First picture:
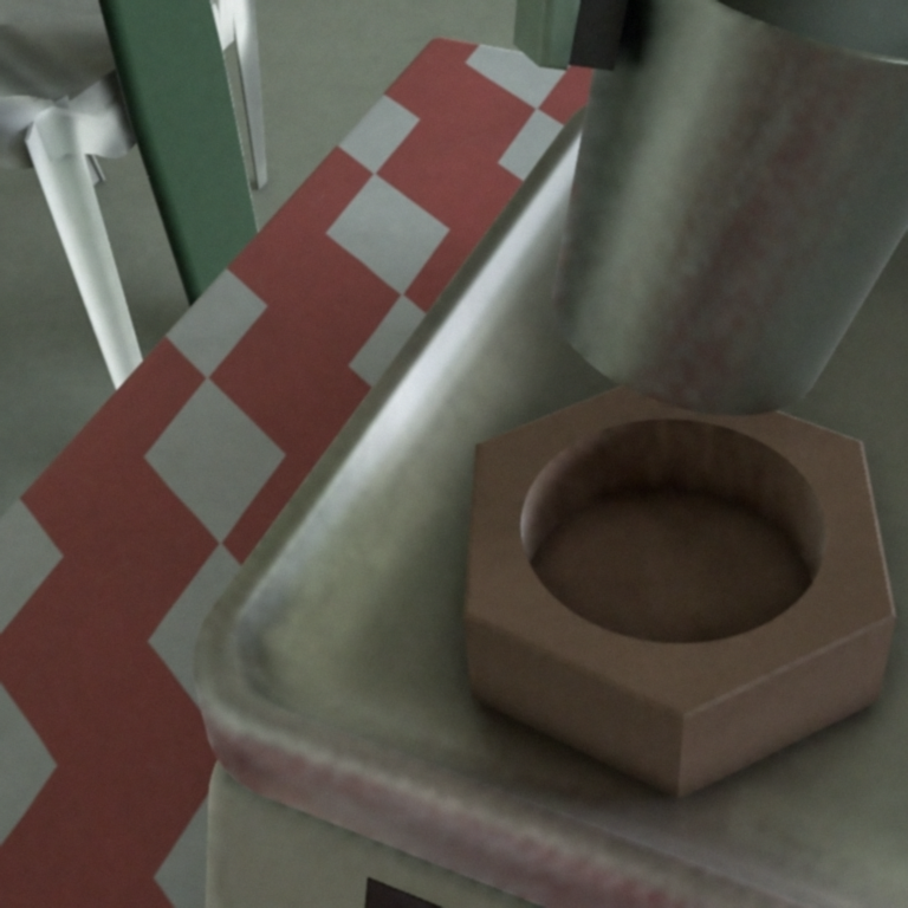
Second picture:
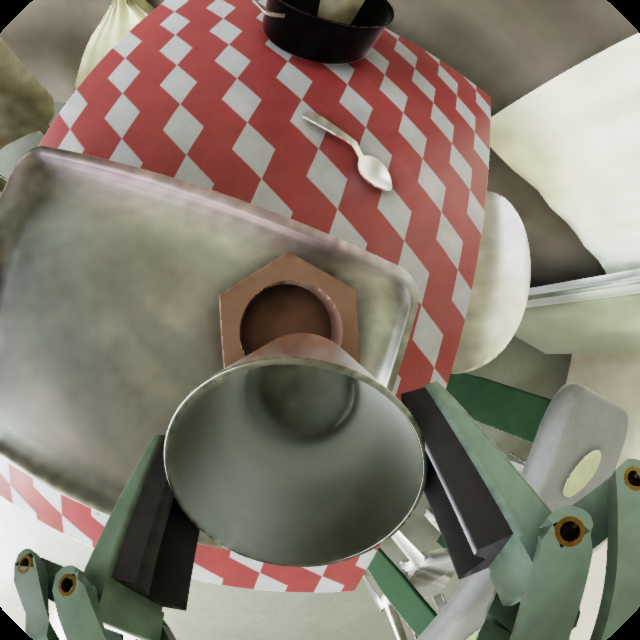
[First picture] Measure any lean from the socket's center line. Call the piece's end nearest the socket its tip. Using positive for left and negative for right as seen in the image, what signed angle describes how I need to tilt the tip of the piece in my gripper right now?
-15°
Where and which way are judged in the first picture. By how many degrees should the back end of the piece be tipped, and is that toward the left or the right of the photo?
15°, toward the left.
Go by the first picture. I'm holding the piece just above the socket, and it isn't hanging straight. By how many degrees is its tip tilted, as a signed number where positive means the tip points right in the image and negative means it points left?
-15°
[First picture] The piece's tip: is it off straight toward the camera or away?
Toward, by 7°.
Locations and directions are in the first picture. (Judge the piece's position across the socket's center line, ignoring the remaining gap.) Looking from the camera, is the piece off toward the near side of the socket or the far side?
Far side
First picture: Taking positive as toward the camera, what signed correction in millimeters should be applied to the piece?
+25 mm
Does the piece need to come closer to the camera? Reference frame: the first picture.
Yes.
